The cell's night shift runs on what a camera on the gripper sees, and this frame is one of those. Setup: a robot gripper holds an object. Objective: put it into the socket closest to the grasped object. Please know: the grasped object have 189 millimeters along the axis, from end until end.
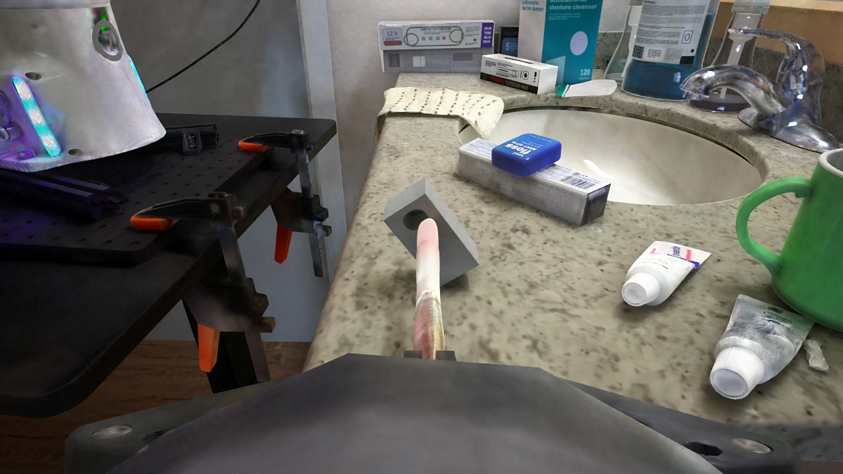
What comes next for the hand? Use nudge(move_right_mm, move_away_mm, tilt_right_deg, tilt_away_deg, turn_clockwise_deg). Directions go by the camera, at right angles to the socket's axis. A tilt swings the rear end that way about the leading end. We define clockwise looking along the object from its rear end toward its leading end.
nudge(-7.1, -1.0, 0, -1, 0)
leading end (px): [427, 222]
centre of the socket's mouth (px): [415, 219]
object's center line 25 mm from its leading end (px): [427, 245]
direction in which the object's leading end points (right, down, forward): [0.01, -0.51, 0.86]
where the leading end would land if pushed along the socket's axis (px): [427, 221]
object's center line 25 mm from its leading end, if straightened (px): [427, 244]
